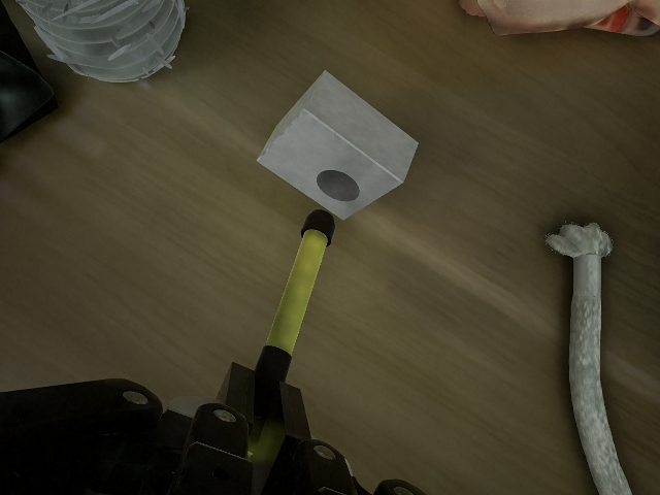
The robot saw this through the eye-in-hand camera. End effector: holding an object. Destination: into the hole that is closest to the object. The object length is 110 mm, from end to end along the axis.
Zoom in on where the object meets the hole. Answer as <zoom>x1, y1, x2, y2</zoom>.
<zoom>200, 130, 460, 390</zoom>
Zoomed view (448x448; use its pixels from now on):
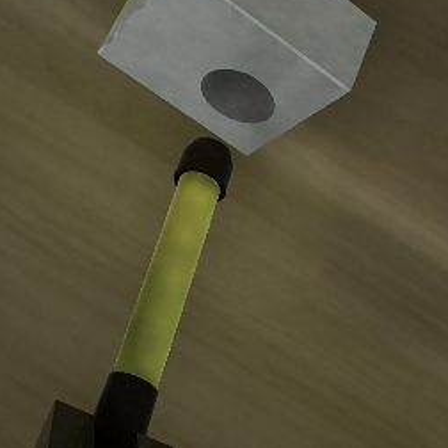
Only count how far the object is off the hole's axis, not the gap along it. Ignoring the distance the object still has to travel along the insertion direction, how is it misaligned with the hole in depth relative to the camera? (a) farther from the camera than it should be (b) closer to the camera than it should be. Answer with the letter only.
b
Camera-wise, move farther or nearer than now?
Farther
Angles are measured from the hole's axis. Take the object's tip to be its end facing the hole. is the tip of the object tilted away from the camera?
yes
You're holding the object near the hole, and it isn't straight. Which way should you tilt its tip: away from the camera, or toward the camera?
toward
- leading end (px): [211, 153]
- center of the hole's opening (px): [237, 96]
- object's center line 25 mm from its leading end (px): [169, 246]
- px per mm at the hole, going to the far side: 2.6
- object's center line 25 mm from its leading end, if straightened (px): [166, 250]
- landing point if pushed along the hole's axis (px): [240, 88]
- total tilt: 4°
